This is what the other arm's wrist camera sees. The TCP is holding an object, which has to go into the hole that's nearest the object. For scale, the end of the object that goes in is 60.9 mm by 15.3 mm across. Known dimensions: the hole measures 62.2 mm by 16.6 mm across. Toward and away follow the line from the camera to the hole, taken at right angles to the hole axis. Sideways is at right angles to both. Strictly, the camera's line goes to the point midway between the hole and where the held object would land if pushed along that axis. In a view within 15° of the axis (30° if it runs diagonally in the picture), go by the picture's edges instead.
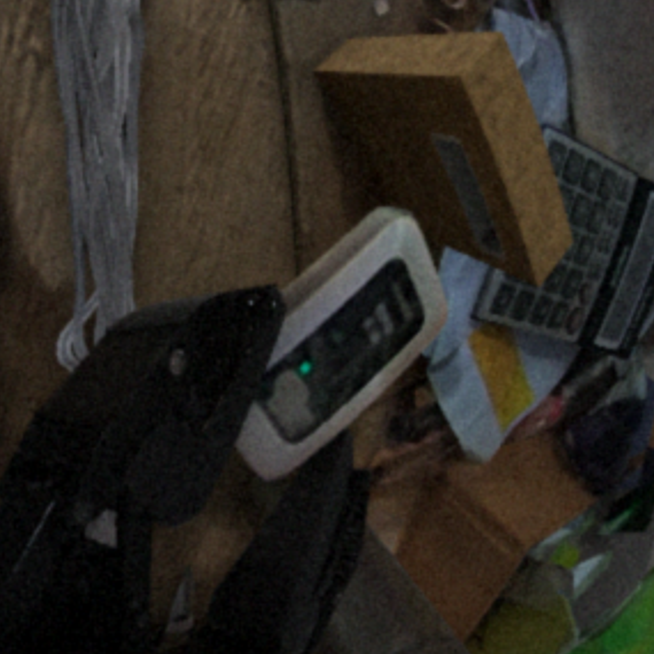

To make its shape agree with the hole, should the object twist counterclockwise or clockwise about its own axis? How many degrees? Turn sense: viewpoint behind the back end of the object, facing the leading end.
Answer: 2° clockwise
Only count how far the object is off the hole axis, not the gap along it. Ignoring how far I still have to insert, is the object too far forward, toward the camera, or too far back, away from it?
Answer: It's too far forward.
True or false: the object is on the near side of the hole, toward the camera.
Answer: True
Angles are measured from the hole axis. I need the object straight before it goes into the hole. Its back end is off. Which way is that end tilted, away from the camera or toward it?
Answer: Toward the camera.
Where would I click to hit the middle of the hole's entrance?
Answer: [471, 199]
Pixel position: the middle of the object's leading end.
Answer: [423, 258]
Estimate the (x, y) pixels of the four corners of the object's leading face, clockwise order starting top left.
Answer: [389, 204], [415, 209], [452, 308], [428, 300]
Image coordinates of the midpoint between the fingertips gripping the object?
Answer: [319, 352]
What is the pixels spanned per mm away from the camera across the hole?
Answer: 1.1
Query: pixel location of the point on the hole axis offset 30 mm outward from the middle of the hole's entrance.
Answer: [425, 250]
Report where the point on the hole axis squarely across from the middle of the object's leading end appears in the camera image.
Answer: [417, 258]
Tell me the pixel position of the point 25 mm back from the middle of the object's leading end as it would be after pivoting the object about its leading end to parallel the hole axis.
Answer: [377, 303]
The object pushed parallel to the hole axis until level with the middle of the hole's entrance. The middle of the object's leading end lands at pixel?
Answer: [478, 198]
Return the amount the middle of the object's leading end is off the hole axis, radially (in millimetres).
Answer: 5.1
